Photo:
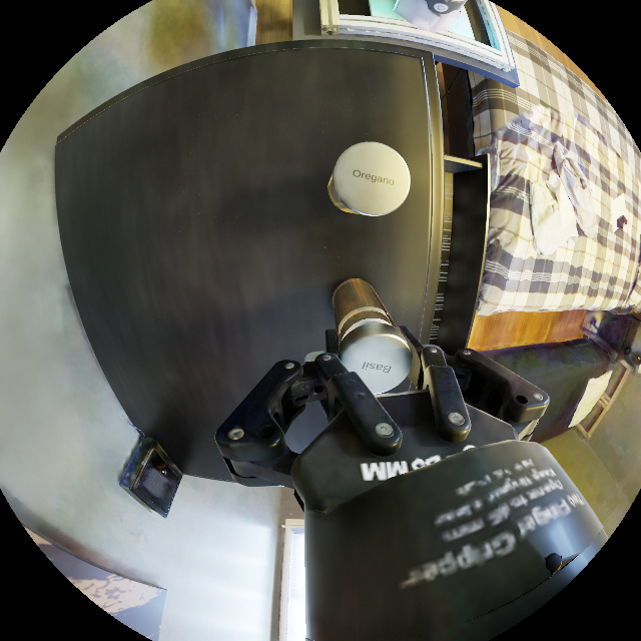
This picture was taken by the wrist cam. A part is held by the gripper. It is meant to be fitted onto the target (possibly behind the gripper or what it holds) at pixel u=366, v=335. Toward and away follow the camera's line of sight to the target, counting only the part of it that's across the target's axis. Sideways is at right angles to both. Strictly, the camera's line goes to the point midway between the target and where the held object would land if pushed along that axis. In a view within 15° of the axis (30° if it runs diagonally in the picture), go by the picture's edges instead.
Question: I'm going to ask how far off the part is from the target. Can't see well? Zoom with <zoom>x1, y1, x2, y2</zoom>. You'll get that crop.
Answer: <zoom>270, 280, 410, 420</zoom>
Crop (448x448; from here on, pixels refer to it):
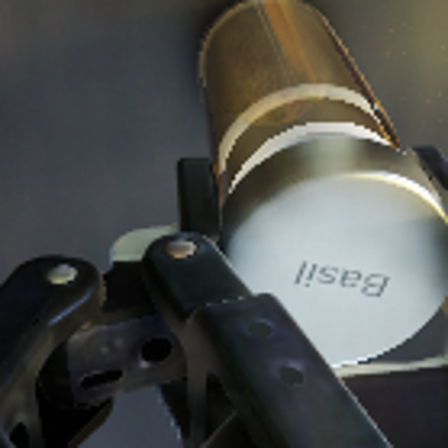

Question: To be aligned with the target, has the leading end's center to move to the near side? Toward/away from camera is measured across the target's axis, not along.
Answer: No

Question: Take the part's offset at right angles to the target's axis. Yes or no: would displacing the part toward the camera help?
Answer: No

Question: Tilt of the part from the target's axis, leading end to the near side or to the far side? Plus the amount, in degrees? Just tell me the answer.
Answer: Near side, 1 deg
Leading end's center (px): (328, 236)
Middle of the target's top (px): (310, 178)
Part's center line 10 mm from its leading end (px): (338, 267)
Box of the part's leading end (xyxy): [213, 133, 437, 323]
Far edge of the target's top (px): (335, 250)
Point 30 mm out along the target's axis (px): (337, 253)
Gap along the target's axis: 29 mm
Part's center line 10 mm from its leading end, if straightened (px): (338, 266)
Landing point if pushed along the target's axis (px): (303, 164)
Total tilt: 1 deg
